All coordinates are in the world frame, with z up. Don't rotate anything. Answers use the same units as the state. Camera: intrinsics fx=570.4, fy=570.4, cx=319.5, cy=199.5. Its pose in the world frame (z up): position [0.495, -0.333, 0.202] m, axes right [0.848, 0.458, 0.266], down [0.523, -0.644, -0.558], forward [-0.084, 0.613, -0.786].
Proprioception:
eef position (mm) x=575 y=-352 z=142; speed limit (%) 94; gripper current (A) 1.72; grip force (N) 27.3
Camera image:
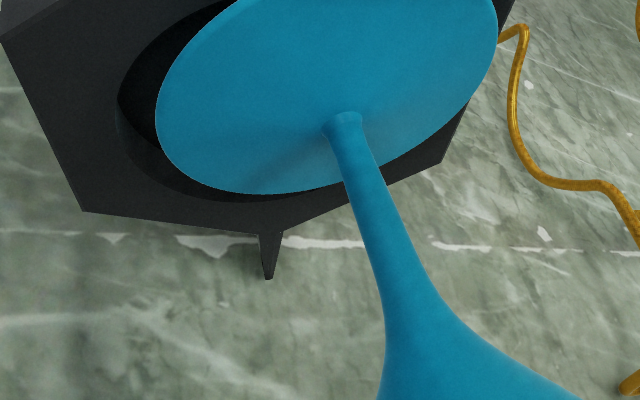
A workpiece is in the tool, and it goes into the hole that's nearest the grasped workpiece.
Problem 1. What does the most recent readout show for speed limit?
94%

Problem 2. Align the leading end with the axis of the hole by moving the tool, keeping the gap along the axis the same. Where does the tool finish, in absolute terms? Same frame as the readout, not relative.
x=571 y=-356 z=122
